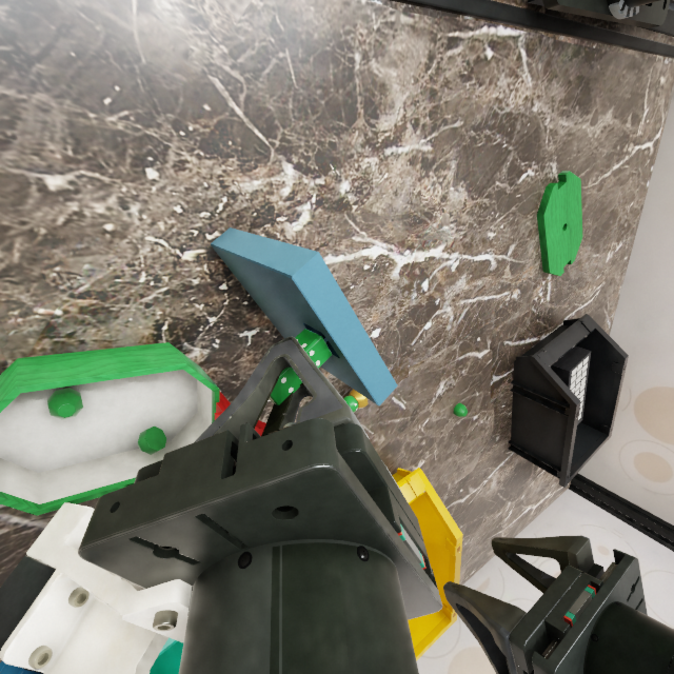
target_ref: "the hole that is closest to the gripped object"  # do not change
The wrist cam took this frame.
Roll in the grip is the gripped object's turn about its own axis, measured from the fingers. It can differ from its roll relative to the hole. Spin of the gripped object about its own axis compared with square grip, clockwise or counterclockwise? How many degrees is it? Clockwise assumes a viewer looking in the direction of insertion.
clockwise, 0.6 degrees
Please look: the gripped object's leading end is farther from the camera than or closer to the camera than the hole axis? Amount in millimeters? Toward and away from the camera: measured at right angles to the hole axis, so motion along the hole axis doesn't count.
Hard to tell from this view: somewhere between 6.0 mm closer and 5.0 mm farther. I'd look again from closer, or from another side.
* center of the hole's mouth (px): [321, 340]
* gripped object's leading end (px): [319, 341]
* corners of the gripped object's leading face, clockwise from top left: [304, 327], [322, 334], [333, 355], [316, 346]
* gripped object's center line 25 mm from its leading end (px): [282, 376]
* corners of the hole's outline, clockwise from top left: [301, 321], [322, 333], [341, 359], [319, 346]
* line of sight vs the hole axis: 77.8 degrees
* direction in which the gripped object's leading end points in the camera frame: [0.67, -0.66, 0.34]
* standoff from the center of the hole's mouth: 1.6 mm
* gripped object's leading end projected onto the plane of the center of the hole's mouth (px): [321, 338]
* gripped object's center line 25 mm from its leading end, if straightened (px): [282, 377]
